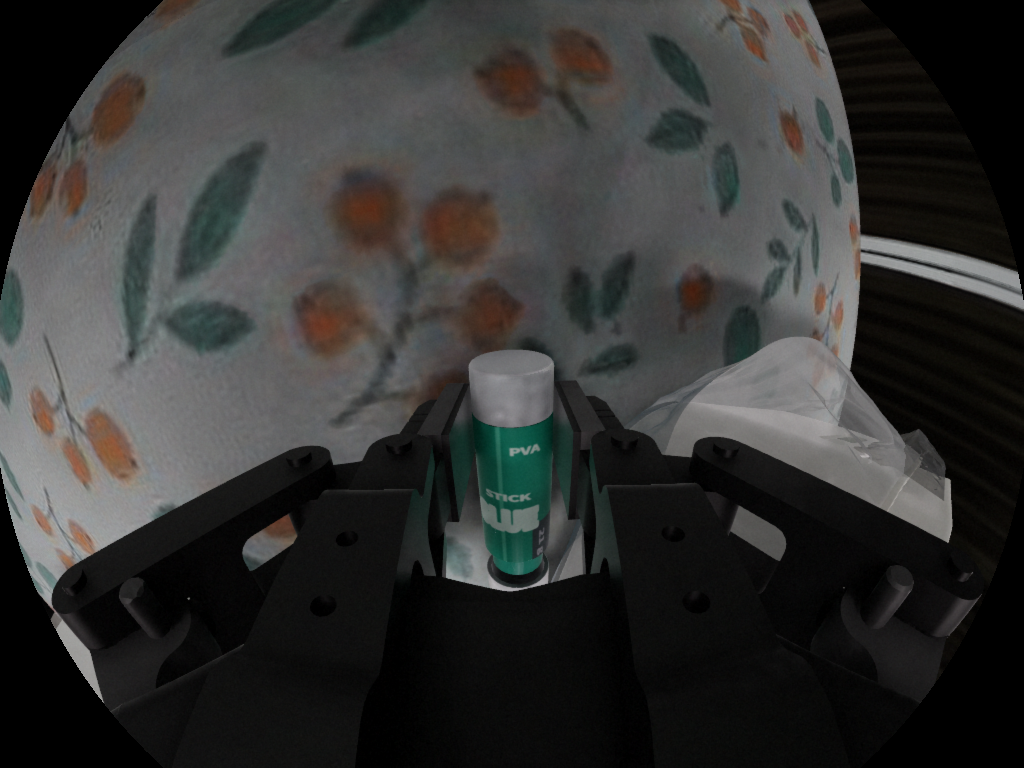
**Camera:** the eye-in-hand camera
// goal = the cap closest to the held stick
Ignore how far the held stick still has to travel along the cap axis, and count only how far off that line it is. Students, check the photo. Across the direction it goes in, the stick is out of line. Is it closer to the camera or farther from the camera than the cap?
Farther
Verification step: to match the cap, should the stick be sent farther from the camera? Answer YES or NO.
NO
